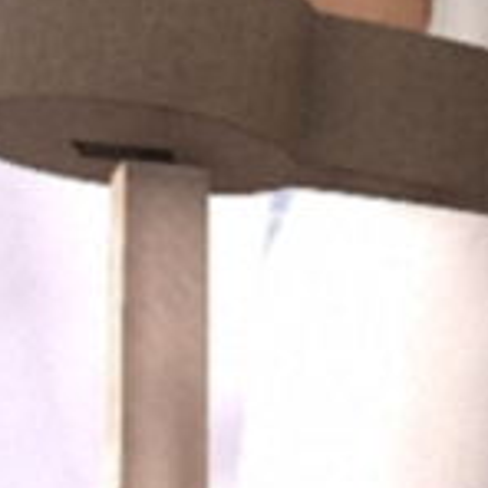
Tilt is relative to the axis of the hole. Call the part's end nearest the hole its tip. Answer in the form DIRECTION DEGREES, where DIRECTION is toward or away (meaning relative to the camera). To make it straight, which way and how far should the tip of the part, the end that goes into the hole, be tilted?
toward 9
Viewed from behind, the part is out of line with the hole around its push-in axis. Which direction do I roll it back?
Counterclockwise
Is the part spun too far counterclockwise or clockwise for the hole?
Clockwise
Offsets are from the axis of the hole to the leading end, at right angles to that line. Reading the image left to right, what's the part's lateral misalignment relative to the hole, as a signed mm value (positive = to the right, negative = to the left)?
+8.1 mm
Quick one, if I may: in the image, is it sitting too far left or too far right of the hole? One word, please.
right
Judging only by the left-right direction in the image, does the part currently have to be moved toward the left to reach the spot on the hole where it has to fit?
Yes
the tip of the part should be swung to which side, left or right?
right
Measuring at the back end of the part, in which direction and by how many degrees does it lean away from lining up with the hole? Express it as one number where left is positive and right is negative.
-7°
